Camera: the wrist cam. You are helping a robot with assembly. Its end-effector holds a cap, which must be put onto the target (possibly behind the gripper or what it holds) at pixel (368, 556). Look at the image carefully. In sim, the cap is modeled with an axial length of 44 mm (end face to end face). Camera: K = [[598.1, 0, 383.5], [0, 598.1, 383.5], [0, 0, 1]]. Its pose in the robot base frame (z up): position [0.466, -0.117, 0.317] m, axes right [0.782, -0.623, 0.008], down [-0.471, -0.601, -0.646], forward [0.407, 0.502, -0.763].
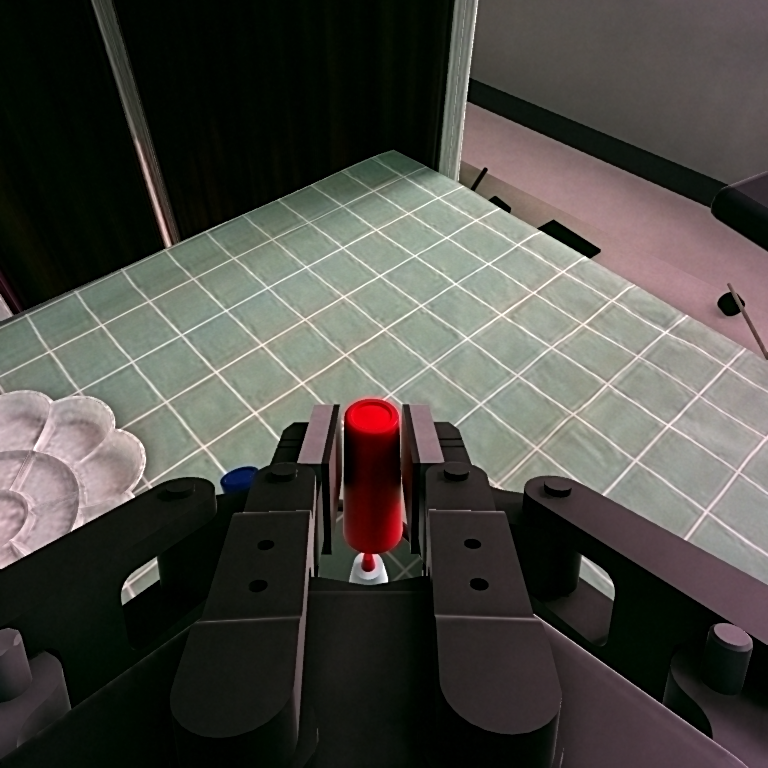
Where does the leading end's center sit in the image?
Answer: (372, 529)
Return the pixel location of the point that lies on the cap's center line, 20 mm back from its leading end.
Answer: (372, 482)
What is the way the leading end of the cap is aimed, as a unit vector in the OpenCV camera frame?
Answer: [-0.01, 0.78, 0.63]
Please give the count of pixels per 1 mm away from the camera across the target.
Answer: 2.9
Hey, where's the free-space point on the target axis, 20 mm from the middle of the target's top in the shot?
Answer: (367, 527)
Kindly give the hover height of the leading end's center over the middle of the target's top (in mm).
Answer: 26.9
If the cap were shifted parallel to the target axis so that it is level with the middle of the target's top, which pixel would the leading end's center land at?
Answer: (373, 568)
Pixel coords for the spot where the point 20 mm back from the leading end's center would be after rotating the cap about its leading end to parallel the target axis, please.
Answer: (372, 494)
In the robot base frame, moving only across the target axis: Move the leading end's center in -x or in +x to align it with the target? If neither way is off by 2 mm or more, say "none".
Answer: none
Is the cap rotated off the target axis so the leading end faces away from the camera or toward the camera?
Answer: toward
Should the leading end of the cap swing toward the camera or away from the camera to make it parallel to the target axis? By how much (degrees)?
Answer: 11 degrees away
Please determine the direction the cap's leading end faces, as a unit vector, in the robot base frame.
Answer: [-0.12, -0.15, -0.98]
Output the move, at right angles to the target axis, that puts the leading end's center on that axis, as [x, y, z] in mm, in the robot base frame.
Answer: [1.1, 4.2, 0.0]
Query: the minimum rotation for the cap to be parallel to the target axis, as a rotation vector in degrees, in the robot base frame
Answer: [9, -7, 0]
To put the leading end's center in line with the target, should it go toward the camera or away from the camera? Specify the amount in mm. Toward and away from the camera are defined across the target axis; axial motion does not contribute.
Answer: 4.1 mm away
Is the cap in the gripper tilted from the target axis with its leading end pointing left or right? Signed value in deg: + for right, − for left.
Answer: 0
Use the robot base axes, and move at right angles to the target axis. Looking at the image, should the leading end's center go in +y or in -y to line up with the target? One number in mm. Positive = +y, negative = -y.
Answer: 4.2
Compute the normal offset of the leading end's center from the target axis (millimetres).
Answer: 4.4
